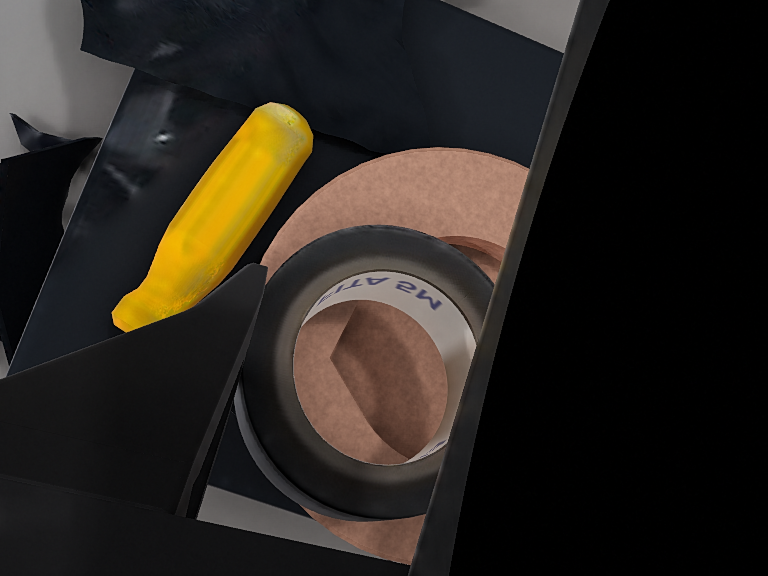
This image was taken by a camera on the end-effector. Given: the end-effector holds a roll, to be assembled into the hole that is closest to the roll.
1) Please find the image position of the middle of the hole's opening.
(452, 352)

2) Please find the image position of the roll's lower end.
(356, 385)

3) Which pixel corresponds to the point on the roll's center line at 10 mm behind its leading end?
(367, 376)

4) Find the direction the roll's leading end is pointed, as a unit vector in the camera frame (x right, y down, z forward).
[-0.22, 0.26, 0.94]

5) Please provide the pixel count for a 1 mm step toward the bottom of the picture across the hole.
4.7

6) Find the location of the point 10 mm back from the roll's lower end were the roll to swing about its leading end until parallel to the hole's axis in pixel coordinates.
(365, 385)

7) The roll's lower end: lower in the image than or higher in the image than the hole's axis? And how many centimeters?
lower, 0.7 cm

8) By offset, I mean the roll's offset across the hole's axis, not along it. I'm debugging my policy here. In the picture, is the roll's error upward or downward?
Downward

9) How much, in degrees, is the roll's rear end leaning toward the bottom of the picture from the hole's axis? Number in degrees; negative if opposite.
-9.4
